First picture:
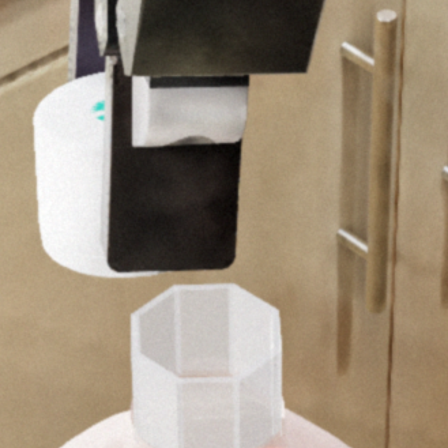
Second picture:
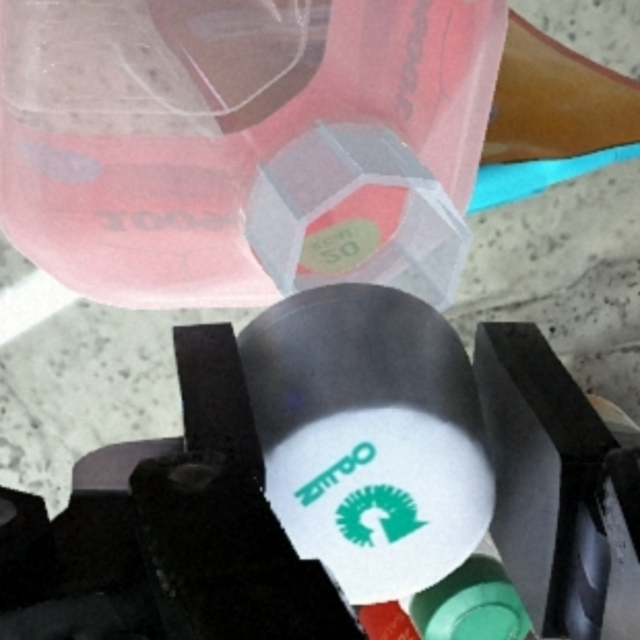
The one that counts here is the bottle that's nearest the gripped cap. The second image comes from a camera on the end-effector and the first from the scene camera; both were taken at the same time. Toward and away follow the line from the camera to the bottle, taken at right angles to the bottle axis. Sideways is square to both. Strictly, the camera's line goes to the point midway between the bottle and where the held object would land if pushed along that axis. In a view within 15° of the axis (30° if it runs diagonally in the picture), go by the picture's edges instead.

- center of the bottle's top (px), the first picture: [205, 332]
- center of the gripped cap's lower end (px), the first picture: [138, 229]
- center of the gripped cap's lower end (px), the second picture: [341, 393]
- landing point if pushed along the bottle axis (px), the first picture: [141, 303]
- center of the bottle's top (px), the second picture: [377, 264]
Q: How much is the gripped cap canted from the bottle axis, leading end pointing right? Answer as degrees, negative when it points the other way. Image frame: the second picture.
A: 10
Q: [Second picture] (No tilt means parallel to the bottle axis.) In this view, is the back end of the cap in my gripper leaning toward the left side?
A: Yes
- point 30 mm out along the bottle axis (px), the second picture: [464, 375]
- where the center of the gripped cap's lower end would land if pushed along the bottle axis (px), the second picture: [303, 332]
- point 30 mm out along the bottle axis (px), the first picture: [203, 193]
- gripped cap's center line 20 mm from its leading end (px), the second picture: [365, 491]
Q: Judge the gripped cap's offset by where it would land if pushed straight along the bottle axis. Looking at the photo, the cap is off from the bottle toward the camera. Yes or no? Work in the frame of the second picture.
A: No
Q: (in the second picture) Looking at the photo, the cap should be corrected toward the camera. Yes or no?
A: Yes
